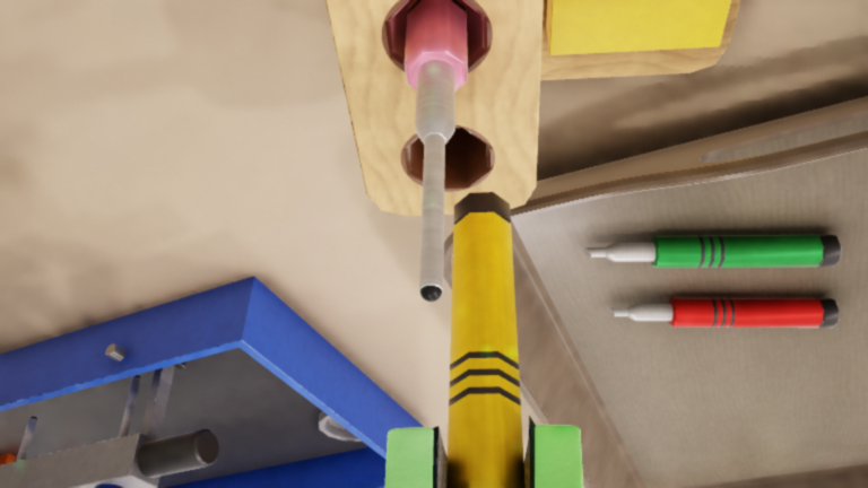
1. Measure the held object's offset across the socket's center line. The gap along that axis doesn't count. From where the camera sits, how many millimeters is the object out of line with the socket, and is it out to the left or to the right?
8.4 mm, to the right
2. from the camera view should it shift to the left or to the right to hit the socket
to the left
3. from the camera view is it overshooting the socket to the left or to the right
to the right
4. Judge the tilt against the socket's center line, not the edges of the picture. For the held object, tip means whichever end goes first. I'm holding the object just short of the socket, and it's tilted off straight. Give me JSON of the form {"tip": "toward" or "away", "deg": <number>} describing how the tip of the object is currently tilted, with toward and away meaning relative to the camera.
{"tip": "away", "deg": 8.0}
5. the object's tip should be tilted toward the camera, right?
yes
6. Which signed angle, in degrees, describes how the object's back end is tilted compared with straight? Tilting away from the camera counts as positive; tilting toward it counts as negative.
-8.0°
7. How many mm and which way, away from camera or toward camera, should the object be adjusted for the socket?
4.0 mm away from the camera.
